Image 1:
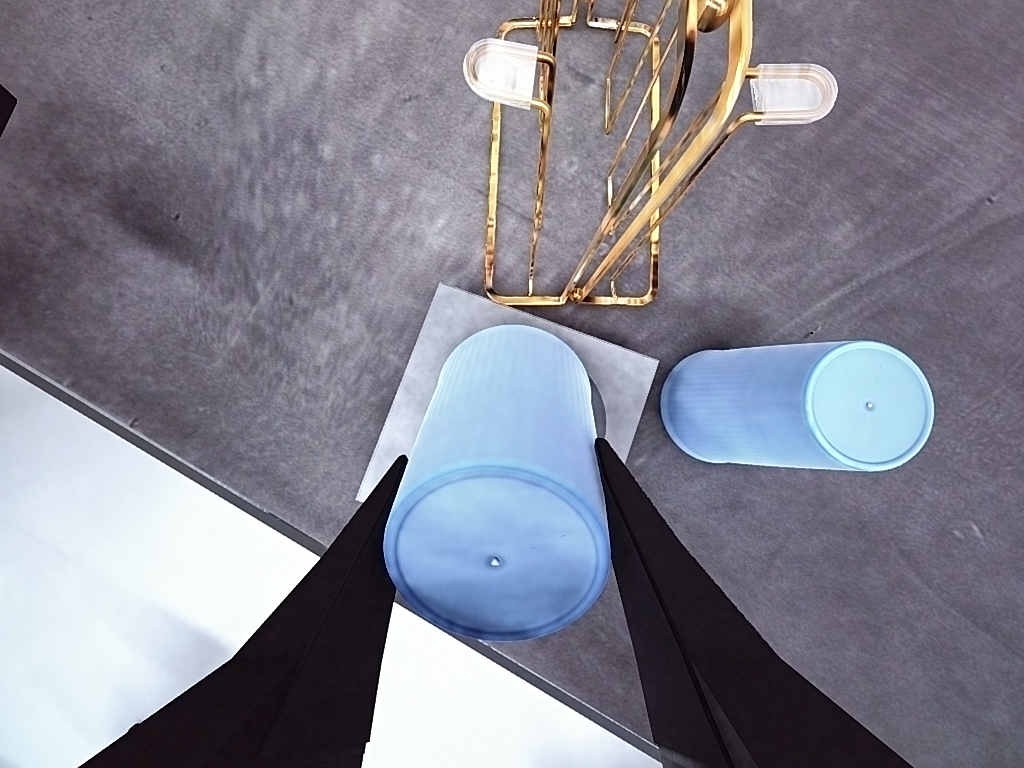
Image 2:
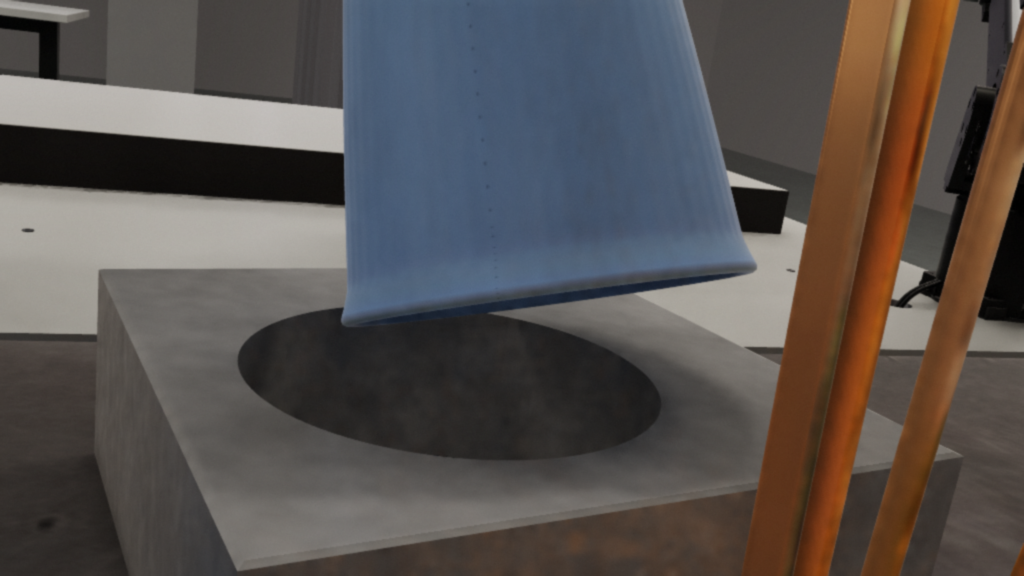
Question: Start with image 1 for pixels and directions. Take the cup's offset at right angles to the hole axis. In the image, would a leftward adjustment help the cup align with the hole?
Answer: No
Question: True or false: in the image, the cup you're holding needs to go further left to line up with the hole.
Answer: False
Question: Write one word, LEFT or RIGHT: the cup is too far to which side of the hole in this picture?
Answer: LEFT
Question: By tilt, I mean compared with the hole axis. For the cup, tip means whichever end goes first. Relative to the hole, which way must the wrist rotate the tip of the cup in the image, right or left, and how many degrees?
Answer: Left, 3 degrees
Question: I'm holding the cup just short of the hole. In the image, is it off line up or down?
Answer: up
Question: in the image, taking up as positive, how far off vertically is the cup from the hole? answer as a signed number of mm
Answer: +12.1 mm
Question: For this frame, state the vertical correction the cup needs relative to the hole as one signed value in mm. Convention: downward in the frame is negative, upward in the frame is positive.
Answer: -12.1 mm
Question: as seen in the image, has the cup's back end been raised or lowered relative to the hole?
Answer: it's been lowered.
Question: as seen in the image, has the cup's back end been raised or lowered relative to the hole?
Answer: it's been lowered.
